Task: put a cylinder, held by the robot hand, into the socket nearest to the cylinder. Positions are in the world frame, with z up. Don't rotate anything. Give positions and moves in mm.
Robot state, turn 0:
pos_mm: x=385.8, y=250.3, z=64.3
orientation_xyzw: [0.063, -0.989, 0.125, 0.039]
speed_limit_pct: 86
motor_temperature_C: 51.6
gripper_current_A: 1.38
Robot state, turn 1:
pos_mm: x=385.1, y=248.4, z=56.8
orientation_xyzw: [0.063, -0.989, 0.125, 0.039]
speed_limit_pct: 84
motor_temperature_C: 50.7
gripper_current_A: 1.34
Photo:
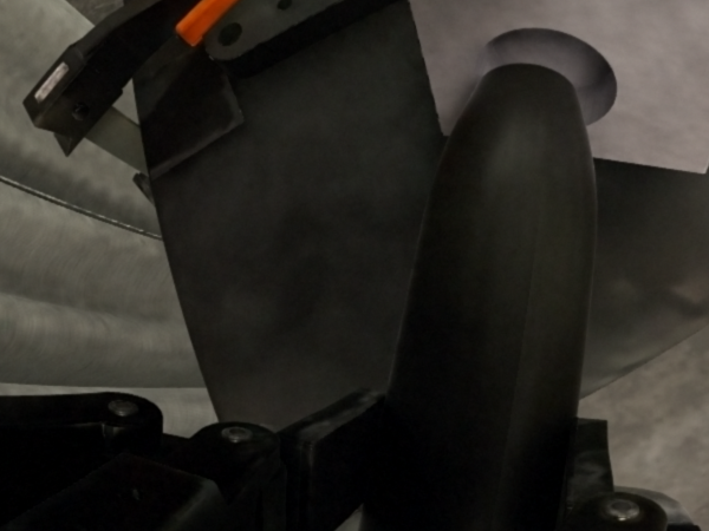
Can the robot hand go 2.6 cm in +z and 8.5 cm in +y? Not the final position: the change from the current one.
x=0.0, y=85.0, z=26.0
